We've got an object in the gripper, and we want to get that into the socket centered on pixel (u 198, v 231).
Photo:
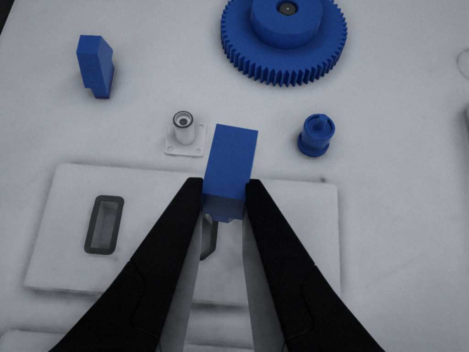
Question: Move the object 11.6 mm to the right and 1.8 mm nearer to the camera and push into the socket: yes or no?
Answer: No. That move goes the wrong way. Turn the object 8° anticlockwise, as seen from its top. Shift the object 11.6 mm to the left and 1.8 mm nearer to the camera. Then guide it straight in.

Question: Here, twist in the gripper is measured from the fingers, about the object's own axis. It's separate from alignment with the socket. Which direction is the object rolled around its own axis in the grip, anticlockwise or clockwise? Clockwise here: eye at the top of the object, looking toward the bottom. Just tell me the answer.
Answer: Clockwise
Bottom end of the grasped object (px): x=229, y=196
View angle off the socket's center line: 18°
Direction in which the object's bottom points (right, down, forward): [-0.03, 0.40, 0.92]
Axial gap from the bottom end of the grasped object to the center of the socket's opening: 28.7 mm
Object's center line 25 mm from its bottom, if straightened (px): x=230, y=162
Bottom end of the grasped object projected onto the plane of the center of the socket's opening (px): x=228, y=224
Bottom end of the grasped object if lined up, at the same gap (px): x=194, y=204
